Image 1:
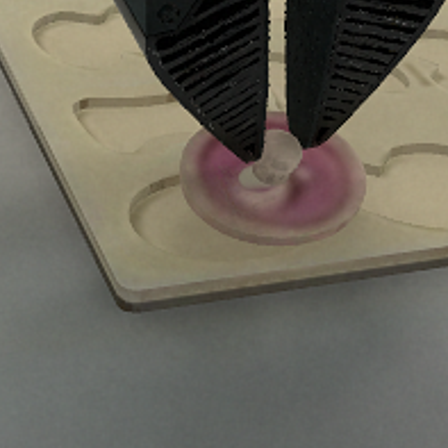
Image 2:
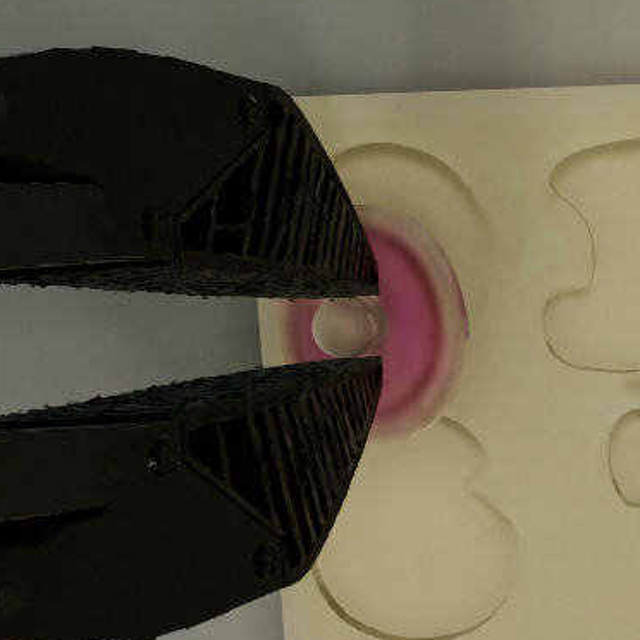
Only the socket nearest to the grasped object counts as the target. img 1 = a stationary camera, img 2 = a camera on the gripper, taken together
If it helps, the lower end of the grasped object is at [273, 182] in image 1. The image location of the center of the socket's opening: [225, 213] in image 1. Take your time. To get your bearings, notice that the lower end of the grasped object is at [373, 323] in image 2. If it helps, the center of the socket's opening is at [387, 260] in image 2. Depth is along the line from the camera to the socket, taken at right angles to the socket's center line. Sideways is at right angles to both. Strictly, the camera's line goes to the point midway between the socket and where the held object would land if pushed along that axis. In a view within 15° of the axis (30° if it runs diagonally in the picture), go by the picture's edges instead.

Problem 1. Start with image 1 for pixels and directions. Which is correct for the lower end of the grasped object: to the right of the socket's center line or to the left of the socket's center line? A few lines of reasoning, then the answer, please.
Leading end at [273, 182], socket at [225, 213]
Gap along the axis ≈ 7.7 mm
Pushed straight in, it lands at [270, 210]
Its miss has a component of 44.8 px to the right
Scale that way ≈ 4.24 px/mm
Offset = 44.8 / 4.24 = 10.6 mm
Answer: right
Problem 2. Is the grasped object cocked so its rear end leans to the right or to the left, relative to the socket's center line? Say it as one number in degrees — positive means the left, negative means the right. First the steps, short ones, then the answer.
Leading end at [273, 182]
10 mm back along its center line: [282, 154]
If it were straight, that would be at [277, 145]
The difference has a component of 5.9 px to the right
At about 4.33 px/mm, that's 5.9 / 4.33 = 1.4 mm
Its rear end leans asin(1.4 / 10) = 8° that way, so its leading end points to the left
Answer: -8
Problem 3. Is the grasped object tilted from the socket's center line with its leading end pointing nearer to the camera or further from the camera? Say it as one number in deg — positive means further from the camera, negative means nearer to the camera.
17
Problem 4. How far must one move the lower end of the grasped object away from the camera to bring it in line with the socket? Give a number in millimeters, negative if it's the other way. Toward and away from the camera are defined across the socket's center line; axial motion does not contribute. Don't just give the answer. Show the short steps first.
Image 1: leading end at [273, 182], socket at [225, 213]
Image 2: leading end at [373, 323], socket at [387, 260]
Let g be the gap along the axis, d the offset away from image 1's camera, and s the offset to the right in image 1
s ≈ 10.6 mm
In image 1 it looks 8.2 mm out along the axis: 0.85 g + 0.53 d - 0.01 s = 8.2
In image 2 it looks 5.9 mm out along the axis: 0.31 g - 0.76 d + 0.58 s = 5.9
Solving: g = 7.6 mm, d = 3.4 mm
Answer: -3.4
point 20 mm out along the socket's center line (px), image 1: [232, 139]
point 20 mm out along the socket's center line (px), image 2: [352, 271]
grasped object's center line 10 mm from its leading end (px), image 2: [338, 332]
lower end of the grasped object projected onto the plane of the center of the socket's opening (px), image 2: [386, 317]
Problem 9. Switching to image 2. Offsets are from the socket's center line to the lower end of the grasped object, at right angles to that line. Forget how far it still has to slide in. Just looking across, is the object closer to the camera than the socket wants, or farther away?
farther away
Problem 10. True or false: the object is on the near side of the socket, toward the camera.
False
